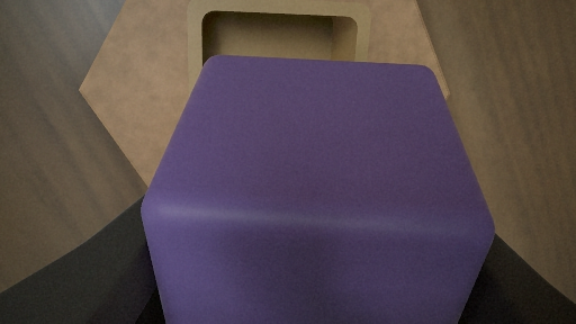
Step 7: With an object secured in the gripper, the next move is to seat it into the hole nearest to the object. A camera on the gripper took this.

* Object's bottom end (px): (312, 147)
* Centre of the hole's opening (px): (279, 92)
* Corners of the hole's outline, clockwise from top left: (201, 9), (358, 16), (345, 162), (203, 165)
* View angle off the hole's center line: 15°
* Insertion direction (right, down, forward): [-0.19, -0.33, 0.92]
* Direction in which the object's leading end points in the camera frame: [0.06, -0.61, 0.79]
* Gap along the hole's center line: 42.4 mm
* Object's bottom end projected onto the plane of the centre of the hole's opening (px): (278, 102)
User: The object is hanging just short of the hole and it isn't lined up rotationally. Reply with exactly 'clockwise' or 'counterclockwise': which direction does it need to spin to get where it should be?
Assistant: clockwise
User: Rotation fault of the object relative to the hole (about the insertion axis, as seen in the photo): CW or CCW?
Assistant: CCW
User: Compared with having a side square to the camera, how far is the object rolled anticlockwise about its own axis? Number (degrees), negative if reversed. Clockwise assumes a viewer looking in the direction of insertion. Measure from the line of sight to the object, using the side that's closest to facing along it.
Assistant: -2
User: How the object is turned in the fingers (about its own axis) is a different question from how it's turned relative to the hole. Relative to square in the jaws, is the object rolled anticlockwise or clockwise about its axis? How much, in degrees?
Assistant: Anticlockwise, 2°
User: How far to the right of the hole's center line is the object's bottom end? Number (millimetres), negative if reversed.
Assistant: -0.4
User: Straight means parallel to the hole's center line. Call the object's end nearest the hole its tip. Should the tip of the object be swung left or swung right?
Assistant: It should be swung left.
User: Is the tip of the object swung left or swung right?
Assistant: It's swung right.
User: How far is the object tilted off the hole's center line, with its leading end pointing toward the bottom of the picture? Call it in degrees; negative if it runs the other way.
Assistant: -18
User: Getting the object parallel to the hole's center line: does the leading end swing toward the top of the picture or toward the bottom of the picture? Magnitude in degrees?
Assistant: Down, 18°
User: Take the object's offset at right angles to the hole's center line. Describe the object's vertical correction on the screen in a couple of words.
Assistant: Move it up
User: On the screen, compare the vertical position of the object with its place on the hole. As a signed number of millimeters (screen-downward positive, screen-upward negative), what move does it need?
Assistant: -3.0 mm
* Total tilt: 23°
